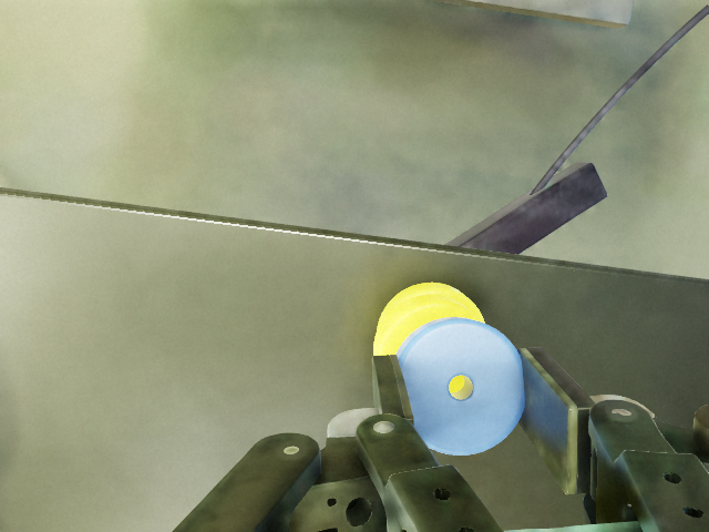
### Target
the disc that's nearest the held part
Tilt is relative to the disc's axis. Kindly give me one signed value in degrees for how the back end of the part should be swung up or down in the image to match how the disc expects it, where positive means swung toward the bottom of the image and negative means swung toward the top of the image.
+13°
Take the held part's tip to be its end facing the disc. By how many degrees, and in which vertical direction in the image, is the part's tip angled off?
13° down
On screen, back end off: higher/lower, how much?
Higher, 13°
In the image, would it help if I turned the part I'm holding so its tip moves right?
No
